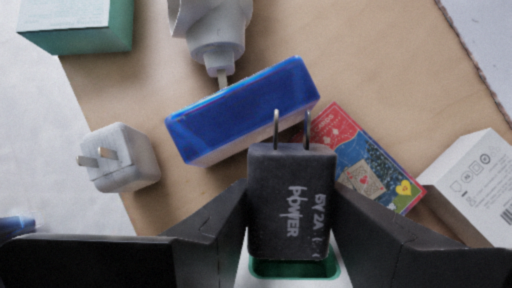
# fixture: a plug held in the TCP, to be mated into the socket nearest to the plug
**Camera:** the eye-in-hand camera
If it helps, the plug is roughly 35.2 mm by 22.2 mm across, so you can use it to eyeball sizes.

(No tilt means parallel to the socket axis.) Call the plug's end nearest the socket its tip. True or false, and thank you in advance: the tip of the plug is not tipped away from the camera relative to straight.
True
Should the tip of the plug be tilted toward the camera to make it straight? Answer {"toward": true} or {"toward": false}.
{"toward": false}
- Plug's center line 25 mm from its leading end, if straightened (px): x=287, y=196
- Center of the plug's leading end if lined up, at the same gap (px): x=292, y=246
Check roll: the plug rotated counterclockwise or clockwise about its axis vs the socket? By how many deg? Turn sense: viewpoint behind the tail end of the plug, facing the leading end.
0.7° counterclockwise
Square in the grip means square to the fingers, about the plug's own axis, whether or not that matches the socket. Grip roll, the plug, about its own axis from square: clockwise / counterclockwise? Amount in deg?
0.9° counterclockwise
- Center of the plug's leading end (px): x=286, y=244
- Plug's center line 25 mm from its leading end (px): x=288, y=194
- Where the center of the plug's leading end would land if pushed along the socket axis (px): x=285, y=253
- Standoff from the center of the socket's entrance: 5.3 mm
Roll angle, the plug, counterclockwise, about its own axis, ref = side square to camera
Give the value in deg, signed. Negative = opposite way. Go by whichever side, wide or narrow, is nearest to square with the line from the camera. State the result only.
7.7
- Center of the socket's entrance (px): x=292, y=256
